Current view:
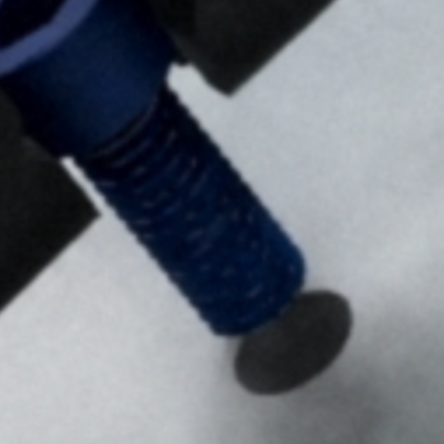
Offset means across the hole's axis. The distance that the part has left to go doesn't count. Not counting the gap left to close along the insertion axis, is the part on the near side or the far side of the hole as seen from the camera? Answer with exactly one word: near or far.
far
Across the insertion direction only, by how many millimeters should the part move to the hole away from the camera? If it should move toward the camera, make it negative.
-3.4 mm
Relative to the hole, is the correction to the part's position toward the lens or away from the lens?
Toward the lens
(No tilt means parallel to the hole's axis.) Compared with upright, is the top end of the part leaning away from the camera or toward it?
away
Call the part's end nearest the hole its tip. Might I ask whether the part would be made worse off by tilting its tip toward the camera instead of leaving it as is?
Yes
